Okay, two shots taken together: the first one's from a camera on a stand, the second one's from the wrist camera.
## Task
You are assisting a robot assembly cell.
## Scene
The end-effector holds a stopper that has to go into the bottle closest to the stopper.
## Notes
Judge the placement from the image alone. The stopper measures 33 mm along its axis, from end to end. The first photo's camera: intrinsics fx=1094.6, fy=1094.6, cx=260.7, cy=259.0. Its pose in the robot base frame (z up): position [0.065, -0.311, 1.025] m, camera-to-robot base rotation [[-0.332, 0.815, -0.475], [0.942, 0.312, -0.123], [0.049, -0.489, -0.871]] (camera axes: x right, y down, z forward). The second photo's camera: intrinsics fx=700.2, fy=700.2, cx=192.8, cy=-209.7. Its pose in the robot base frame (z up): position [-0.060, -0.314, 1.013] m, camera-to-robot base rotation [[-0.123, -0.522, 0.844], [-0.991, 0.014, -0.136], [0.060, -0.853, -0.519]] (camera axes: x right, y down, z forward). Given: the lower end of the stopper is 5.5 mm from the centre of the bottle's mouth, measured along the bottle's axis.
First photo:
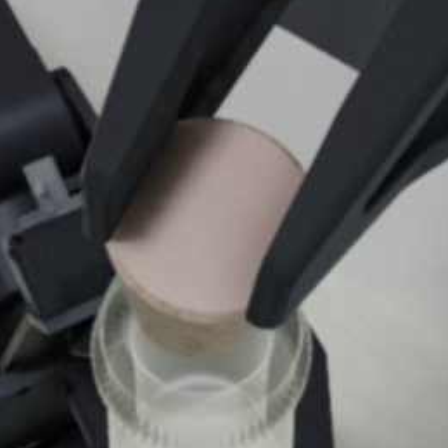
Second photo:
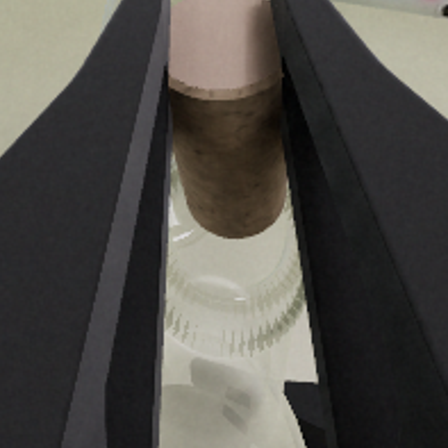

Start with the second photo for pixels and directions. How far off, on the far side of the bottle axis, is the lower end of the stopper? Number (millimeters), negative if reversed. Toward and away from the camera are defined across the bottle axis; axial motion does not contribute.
+1
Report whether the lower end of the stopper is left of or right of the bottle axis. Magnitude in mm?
Right, 1 mm
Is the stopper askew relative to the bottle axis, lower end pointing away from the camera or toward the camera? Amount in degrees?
Toward, 7°
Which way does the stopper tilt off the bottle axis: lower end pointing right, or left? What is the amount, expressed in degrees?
Right, 10°
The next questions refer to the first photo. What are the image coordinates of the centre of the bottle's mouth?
(202, 316)
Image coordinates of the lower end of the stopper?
(196, 298)
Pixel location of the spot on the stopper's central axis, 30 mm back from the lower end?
(210, 225)
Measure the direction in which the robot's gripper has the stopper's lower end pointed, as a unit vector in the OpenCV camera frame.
[-0.10, 0.30, 0.95]
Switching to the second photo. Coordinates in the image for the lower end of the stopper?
(236, 194)
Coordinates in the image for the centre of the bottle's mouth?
(229, 214)
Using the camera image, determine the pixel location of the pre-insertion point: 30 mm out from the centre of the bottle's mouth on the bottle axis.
(247, 105)
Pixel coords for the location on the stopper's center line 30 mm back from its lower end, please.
(223, 53)
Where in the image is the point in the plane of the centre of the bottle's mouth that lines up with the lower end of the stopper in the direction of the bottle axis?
(233, 211)
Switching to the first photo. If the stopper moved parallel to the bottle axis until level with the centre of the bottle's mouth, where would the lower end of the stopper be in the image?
(196, 317)
